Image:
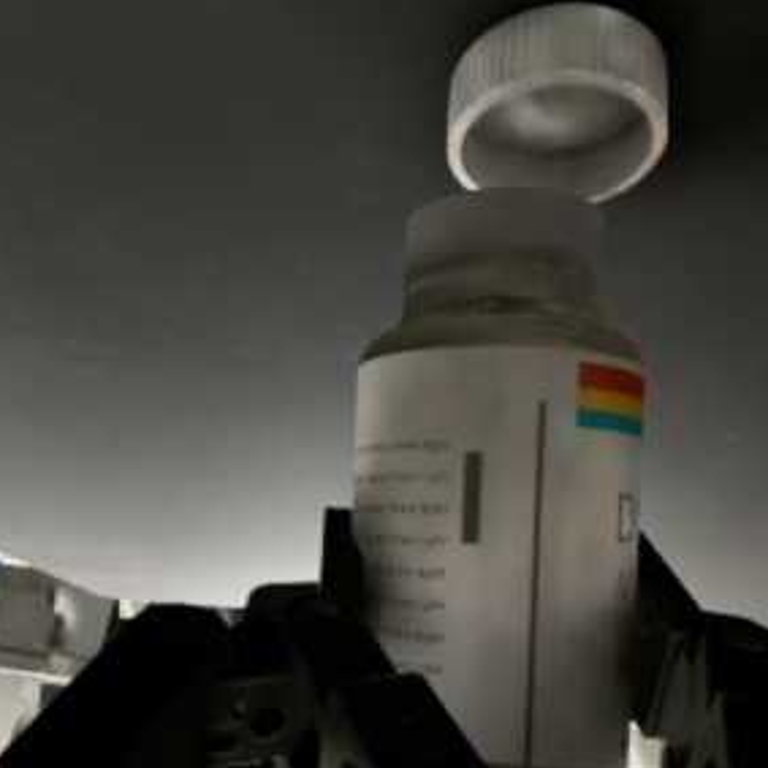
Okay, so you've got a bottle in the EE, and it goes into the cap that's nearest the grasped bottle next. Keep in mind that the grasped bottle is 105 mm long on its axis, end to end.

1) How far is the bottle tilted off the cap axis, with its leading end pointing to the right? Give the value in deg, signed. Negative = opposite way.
1
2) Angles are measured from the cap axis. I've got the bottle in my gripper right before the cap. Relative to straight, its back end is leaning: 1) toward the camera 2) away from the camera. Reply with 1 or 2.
2
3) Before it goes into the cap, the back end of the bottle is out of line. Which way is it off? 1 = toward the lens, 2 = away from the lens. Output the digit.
2
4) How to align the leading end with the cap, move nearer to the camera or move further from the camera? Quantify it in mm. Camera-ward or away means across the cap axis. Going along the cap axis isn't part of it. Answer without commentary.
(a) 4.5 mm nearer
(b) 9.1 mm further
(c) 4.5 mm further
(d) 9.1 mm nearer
c
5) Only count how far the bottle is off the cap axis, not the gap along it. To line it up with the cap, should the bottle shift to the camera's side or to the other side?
the other side
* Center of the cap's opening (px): x=553, y=150
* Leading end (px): x=503, y=224
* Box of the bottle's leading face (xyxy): [406, 187, 604, 254]
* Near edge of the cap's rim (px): x=558, y=83
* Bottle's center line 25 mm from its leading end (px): x=498, y=364
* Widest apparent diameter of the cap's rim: 195 px
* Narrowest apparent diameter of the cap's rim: 120 px
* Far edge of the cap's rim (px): x=550, y=205
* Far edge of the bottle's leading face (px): x=505, y=254
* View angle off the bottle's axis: 71°
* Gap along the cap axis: 17.8 mm
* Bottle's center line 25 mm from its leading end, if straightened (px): x=499, y=354
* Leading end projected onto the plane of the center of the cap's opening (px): x=506, y=137
